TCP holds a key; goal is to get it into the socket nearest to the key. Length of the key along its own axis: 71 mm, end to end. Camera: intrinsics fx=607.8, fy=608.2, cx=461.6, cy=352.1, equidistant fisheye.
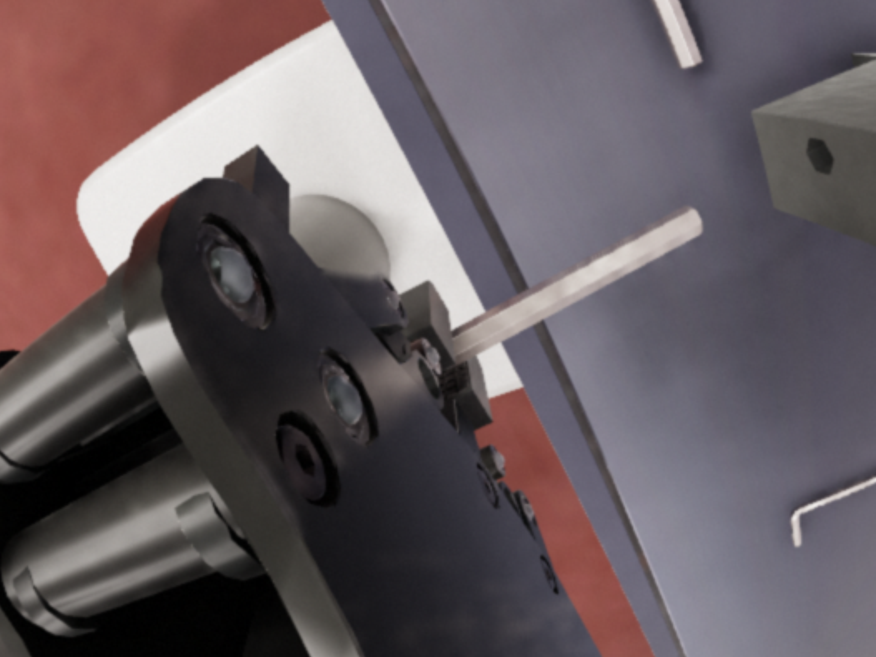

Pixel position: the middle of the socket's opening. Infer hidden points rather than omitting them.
(819, 156)
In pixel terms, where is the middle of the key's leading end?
(695, 218)
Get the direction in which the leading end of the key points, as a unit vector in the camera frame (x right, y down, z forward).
[0.88, -0.47, -0.08]
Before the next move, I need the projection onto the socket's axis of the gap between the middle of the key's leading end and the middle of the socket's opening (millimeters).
26.7 mm
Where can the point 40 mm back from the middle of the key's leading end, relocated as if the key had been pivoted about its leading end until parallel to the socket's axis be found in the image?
(479, 328)
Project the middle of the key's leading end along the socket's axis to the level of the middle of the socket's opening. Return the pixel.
(807, 161)
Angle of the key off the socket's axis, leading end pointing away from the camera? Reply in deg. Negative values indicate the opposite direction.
-5
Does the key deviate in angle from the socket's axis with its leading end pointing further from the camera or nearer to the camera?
Nearer
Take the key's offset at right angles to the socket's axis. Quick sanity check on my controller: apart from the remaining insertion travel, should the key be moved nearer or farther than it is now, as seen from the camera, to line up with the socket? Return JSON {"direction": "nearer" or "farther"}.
{"direction": "nearer"}
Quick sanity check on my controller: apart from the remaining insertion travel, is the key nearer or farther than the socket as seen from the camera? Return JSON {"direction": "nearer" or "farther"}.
{"direction": "farther"}
